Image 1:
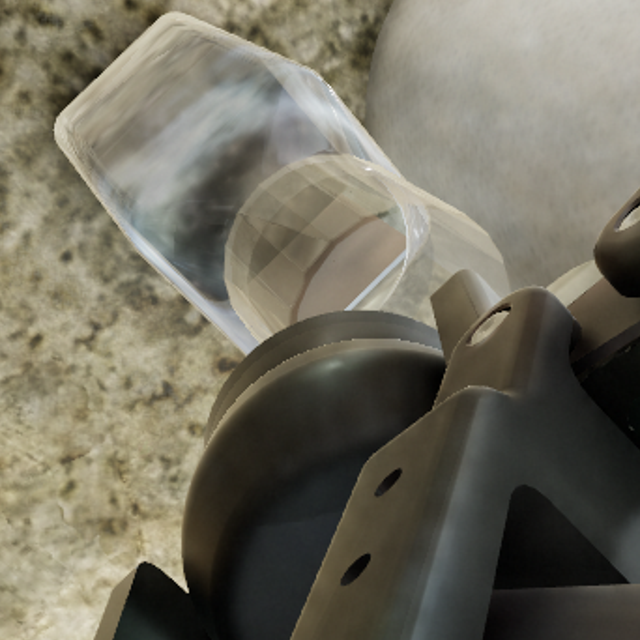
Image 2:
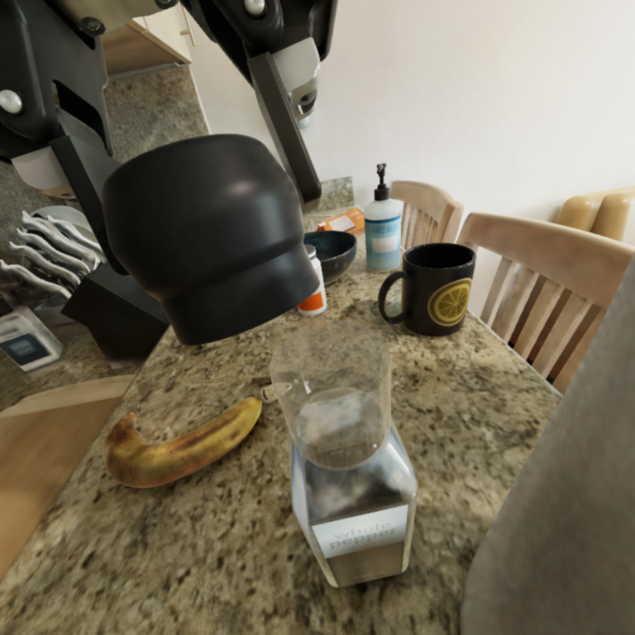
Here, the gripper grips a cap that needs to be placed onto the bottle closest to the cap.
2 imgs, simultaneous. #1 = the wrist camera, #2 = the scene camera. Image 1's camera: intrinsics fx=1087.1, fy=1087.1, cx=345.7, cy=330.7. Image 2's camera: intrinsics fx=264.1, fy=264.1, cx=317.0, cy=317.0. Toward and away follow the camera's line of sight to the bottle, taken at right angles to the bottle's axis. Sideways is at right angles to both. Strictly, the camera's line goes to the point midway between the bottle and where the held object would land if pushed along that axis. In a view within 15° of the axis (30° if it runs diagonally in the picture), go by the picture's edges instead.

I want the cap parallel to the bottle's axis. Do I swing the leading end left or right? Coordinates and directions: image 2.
left
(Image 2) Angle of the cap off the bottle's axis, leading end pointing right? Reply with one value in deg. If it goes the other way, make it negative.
8
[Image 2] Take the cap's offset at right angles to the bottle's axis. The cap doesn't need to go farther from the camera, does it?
No, it doesn't.
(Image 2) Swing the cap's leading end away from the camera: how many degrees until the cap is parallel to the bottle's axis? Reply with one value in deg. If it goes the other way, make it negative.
15
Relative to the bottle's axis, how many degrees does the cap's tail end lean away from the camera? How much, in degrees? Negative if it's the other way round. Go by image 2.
15
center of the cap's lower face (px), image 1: [354, 452]
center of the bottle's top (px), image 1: [407, 325]
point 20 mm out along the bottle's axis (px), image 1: [460, 369]
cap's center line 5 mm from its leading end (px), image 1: [358, 466]
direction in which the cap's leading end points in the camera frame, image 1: [-0.11, -0.30, 0.95]
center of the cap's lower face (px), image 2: [252, 307]
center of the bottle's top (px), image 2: [328, 353]
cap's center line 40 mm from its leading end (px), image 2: [192, 178]
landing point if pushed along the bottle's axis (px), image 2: [269, 357]
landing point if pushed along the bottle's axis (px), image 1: [304, 394]
